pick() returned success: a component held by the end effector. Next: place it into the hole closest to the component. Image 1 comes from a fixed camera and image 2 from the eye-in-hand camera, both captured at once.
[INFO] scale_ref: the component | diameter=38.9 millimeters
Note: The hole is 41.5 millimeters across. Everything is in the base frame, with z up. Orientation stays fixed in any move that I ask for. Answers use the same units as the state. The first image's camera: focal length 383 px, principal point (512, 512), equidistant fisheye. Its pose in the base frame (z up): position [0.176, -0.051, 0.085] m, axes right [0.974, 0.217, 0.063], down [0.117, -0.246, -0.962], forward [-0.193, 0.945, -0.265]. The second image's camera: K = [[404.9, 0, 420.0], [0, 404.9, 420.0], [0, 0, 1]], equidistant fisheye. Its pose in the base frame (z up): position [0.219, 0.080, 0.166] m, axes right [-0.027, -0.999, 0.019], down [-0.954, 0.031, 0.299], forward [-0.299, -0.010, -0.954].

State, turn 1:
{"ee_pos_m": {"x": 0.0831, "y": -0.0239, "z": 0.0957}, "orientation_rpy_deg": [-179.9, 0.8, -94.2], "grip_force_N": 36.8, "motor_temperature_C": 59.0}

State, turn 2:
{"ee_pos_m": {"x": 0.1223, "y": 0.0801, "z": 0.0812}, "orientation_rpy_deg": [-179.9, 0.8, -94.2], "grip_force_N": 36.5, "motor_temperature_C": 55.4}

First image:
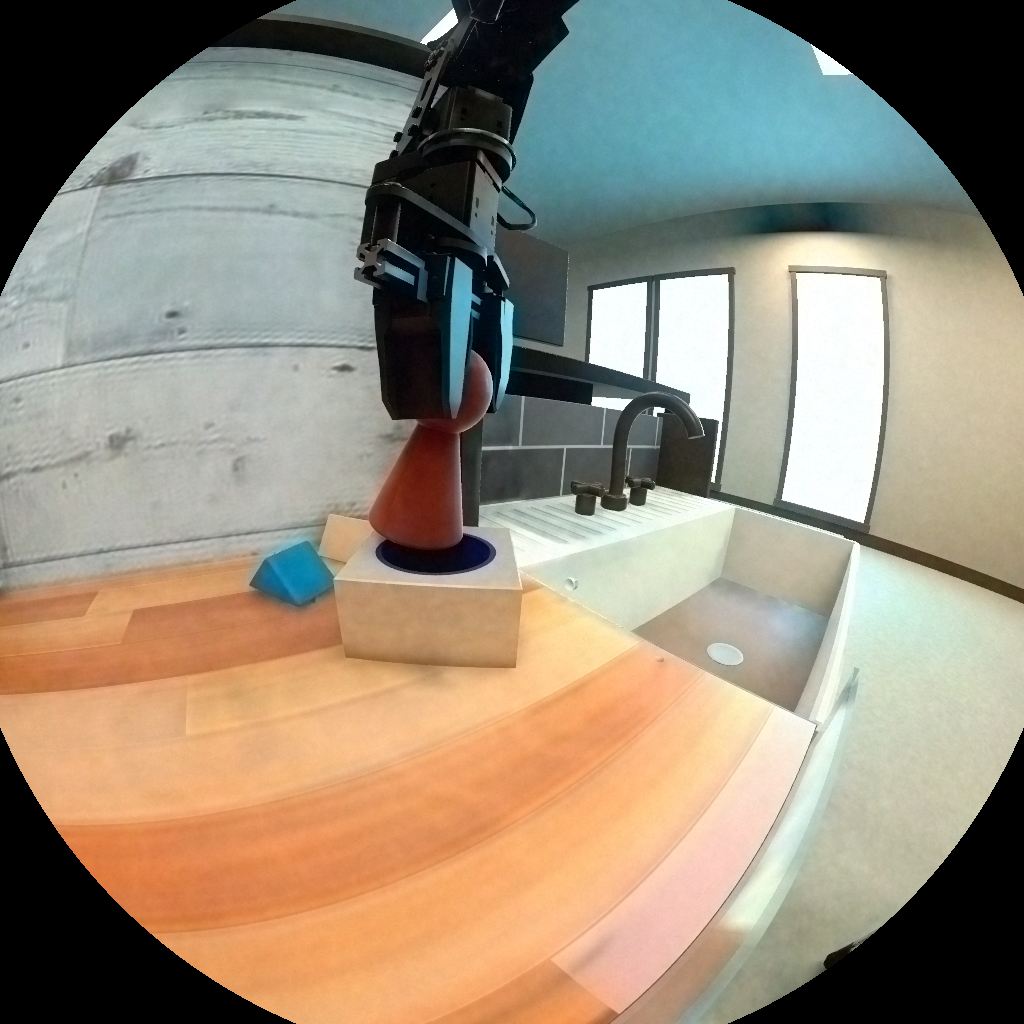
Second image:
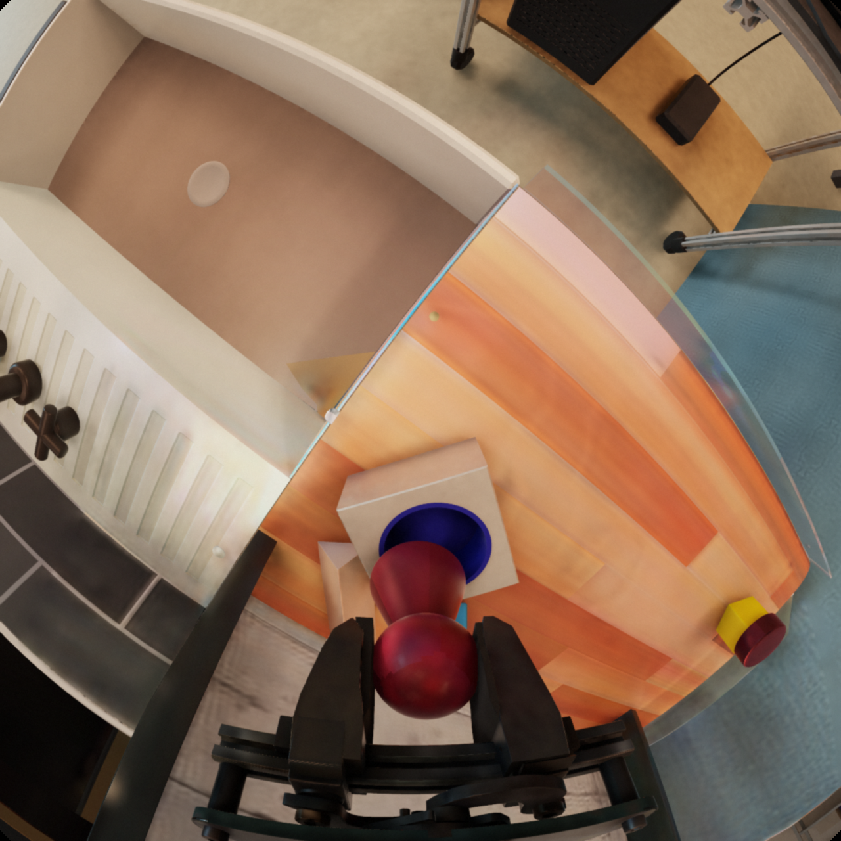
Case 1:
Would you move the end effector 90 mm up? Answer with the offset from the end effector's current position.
{"x": 0.0000, "y": 0.0000, "z": 0.0900}

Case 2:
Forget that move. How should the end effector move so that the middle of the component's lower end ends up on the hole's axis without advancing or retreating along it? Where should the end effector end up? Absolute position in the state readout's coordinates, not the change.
{"x": 0.1346, "y": 0.0725, "z": 0.0812}

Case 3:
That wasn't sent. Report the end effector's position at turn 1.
{"x": 0.0831, "y": -0.0239, "z": 0.0957}
